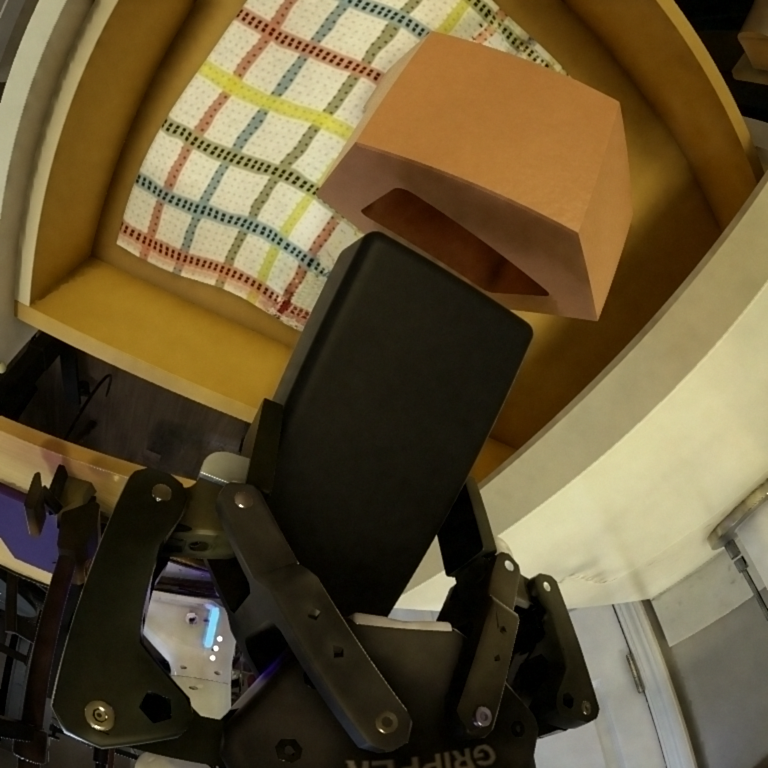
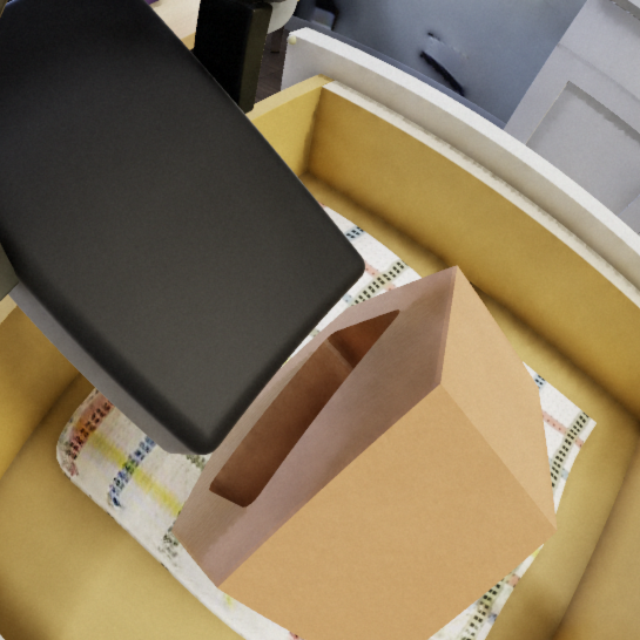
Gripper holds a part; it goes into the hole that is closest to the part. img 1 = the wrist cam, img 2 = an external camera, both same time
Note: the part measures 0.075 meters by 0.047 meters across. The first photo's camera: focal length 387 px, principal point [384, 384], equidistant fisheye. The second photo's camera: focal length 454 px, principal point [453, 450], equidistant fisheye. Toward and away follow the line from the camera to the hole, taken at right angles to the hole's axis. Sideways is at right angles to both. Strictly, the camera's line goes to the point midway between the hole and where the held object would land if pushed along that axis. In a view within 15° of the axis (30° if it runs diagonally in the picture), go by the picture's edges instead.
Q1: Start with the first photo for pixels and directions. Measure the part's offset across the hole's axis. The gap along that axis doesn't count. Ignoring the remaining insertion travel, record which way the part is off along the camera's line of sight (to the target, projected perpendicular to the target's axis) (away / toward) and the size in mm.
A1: Toward, 2.3 mm
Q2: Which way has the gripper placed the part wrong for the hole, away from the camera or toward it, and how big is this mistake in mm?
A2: Toward the camera, 2.3 mm.
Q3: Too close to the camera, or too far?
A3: Too close.
